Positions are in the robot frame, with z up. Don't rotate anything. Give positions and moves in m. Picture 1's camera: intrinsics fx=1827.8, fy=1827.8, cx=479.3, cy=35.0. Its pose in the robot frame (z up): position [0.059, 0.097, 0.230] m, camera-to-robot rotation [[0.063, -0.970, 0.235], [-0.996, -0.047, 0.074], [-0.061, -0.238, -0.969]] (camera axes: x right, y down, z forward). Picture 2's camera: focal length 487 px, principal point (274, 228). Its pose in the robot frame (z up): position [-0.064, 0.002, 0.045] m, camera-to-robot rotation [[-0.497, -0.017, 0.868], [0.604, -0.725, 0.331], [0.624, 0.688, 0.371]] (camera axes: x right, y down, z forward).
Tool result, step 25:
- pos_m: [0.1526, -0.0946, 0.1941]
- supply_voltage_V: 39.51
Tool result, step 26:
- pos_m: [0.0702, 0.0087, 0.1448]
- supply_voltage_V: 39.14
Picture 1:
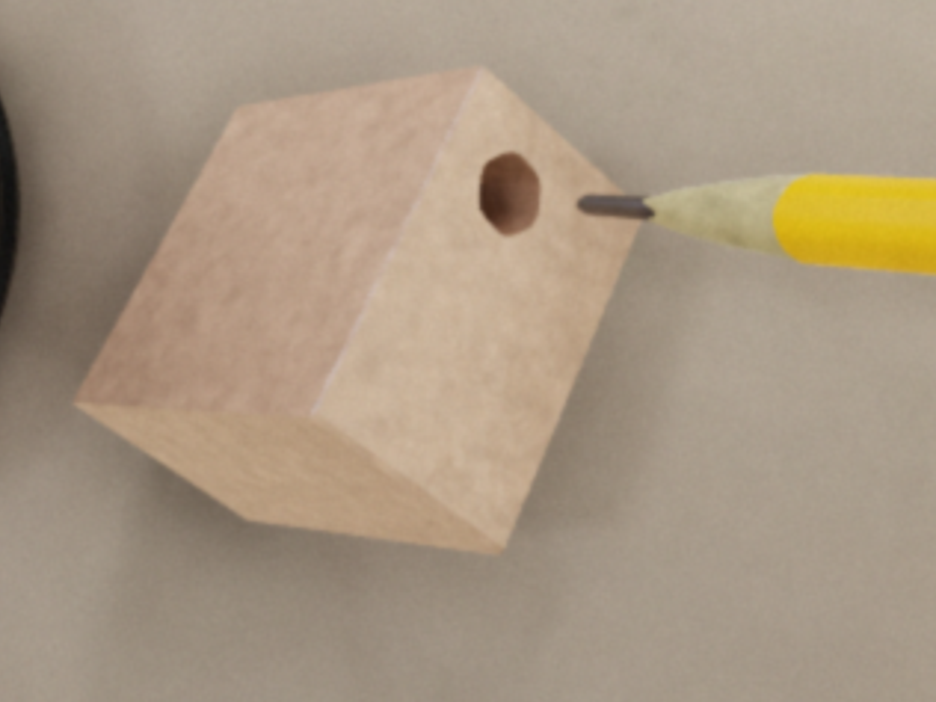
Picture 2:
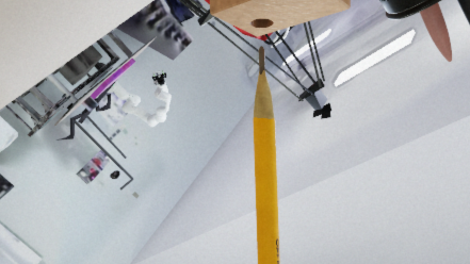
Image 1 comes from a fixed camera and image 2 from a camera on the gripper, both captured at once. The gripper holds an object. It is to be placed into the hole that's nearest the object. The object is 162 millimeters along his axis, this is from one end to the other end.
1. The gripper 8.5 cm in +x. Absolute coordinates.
[0.1552, 0.0087, 0.1448]

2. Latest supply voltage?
39.14 V

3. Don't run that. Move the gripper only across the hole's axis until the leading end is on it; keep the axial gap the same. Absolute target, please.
[0.0715, 0.0095, 0.1456]

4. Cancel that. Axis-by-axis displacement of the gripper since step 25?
[-0.0824, 0.1033, -0.0493]
